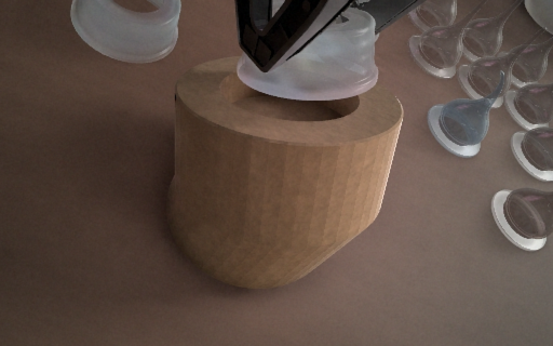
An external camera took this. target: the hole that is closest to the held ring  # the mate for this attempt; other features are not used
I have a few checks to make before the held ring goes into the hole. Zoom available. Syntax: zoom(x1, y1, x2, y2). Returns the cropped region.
zoom(150, 0, 460, 310)
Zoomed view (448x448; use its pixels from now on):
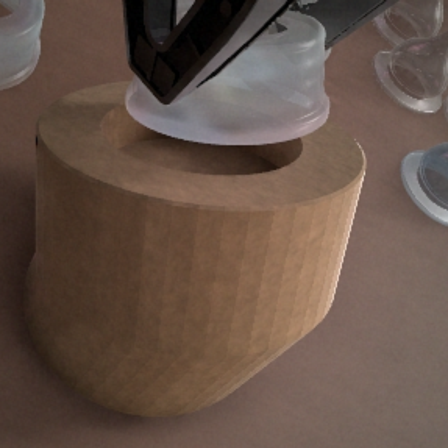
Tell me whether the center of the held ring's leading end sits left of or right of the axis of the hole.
right
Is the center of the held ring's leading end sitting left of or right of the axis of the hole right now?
right
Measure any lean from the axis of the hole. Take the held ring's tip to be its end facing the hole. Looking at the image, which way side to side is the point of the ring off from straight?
Right
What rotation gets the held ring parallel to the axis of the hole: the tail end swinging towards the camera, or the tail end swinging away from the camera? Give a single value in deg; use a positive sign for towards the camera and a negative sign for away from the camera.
-1
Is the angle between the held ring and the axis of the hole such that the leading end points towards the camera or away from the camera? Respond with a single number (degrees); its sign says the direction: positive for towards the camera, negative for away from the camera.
-1
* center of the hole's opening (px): [202, 131]
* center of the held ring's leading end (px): [226, 105]
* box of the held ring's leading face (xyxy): [125, 74, 328, 146]
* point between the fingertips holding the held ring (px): [220, 54]
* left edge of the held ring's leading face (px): [126, 100]
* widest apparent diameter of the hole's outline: 203 px
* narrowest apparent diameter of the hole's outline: 75 px
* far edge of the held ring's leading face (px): [229, 74]
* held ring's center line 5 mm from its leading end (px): [228, 83]
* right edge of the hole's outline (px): [302, 144]
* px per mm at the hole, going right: 4.5
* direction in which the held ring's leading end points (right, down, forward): [-0.03, 0.85, 0.52]
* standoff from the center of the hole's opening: 6.6 mm
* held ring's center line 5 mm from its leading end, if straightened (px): [229, 83]
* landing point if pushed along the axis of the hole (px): [222, 134]
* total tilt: 4 degrees
